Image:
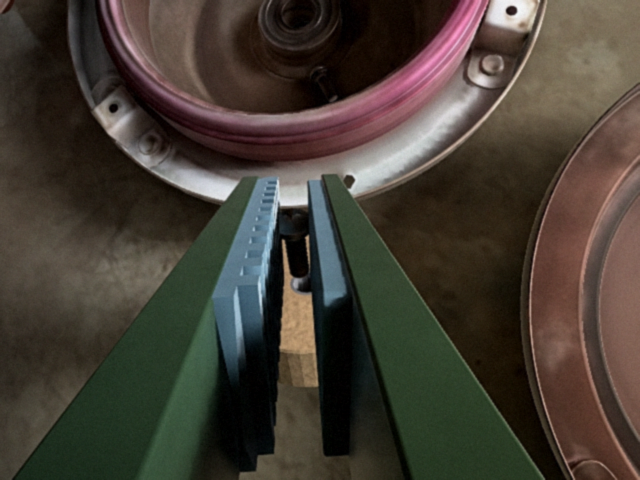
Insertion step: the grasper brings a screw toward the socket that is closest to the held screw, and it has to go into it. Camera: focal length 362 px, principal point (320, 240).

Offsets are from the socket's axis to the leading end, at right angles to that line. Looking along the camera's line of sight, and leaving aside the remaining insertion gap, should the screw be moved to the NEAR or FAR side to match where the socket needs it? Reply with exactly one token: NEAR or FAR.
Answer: FAR
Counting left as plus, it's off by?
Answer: 1.6 mm
